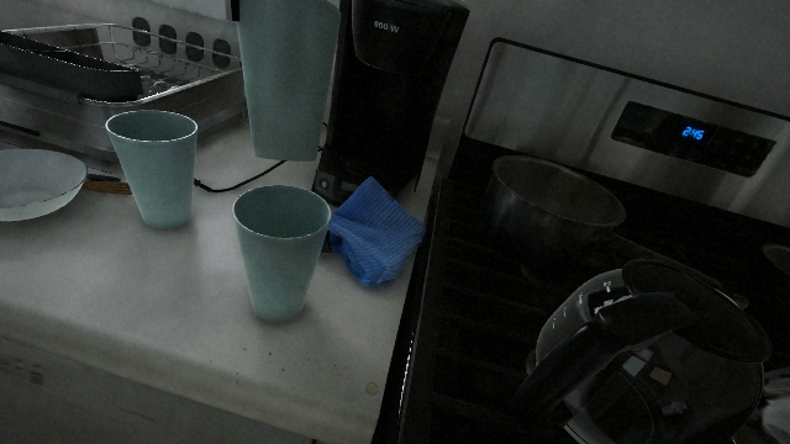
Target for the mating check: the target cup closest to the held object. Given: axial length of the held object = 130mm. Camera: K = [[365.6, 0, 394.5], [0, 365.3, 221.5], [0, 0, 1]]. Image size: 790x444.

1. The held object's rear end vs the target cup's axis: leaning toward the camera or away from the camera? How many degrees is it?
Away, 24 degrees

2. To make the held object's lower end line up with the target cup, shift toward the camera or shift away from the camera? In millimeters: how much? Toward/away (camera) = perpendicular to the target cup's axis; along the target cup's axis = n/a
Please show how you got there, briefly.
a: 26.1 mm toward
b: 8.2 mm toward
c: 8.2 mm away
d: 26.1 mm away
Leading end at (285, 158), target cup at (284, 209)
Gap along the axis ≈ 39.1 mm
Pushed straight in, it lands at (283, 194)
Its miss has a component of 14.9 px away from the camera
Scale that way ≈ 0.57 px/mm
Offset = 14.9 / 0.57 = 26.1 mm
Answer: a

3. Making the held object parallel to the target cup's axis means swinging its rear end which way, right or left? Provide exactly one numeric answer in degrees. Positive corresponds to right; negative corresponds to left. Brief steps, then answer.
Leading end at (285, 158)
50 mm back along its center line: (287, 103)
If it were straight, that would be at (288, 106)
The difference has a component of 1.9 px left
At about 1.19 px/mm, that's 1.9 / 1.19 = 1.6 mm
Its rear end leans asin(1.6 / 50) = 2° that way, so its leading end points right
Answer: 2
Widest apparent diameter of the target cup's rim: 95 px
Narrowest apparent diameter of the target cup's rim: 52 px
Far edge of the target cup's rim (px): (285, 185)
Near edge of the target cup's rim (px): (282, 237)
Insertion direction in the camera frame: [-0.22, 0.80, 0.55]
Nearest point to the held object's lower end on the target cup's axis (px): (286, 172)
